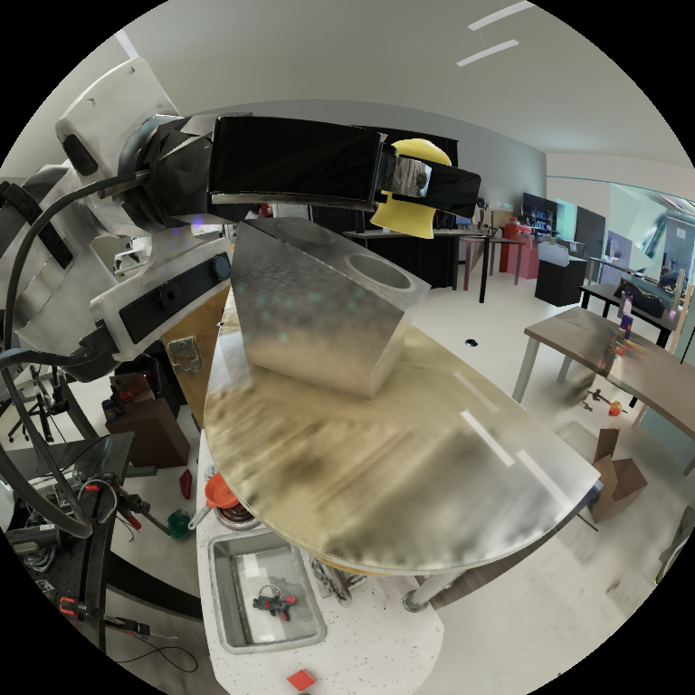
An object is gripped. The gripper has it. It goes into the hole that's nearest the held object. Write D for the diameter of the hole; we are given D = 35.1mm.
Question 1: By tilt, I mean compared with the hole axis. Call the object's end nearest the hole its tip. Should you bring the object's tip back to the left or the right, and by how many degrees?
The left, 10°
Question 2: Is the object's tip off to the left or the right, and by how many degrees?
The right, 10°
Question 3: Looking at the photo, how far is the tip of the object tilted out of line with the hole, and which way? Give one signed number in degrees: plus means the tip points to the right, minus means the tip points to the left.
10°
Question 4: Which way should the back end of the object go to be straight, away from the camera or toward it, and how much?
Toward the camera, 2 degrees.
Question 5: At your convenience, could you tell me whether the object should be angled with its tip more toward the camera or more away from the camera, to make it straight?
Away
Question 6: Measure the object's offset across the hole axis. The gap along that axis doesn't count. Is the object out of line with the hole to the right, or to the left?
right
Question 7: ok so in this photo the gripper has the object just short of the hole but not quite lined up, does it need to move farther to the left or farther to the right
farther to the left
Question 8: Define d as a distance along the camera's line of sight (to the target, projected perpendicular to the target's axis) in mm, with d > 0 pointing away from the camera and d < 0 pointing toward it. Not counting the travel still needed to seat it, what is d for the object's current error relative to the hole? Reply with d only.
6
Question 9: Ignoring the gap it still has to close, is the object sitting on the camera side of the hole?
No
